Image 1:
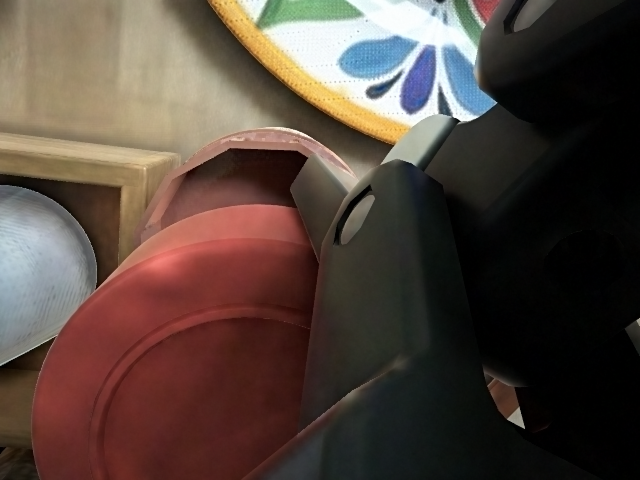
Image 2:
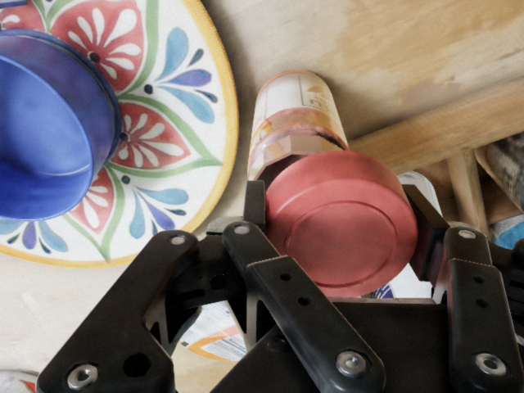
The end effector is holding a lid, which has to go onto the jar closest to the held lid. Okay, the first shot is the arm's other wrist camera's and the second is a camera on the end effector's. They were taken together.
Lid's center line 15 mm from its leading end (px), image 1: (255, 431)
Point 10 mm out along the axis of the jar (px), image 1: (259, 285)
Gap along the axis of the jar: 20.1 mm
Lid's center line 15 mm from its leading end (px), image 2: (338, 238)
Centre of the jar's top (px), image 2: (302, 200)
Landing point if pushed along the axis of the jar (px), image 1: (267, 326)
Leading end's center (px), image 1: (262, 375)
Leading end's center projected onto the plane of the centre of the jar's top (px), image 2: (326, 187)

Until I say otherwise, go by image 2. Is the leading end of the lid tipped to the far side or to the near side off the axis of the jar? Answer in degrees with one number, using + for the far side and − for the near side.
-0.4

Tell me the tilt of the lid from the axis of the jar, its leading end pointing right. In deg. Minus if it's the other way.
-1.1
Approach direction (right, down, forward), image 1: [-0.05, -0.24, 0.97]
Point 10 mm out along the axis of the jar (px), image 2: (304, 213)
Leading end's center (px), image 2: (332, 214)
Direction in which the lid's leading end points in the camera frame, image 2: [0.00, -0.55, 0.84]
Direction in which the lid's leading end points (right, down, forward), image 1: [-0.04, -0.25, 0.97]
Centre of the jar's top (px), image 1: (262, 268)

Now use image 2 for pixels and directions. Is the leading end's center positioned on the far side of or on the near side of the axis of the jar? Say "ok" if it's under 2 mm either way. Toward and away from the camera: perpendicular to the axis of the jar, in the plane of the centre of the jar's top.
Near side

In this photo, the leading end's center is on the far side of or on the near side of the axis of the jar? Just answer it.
Near side

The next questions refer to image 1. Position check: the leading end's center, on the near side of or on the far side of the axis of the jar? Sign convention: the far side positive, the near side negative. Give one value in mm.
11.7
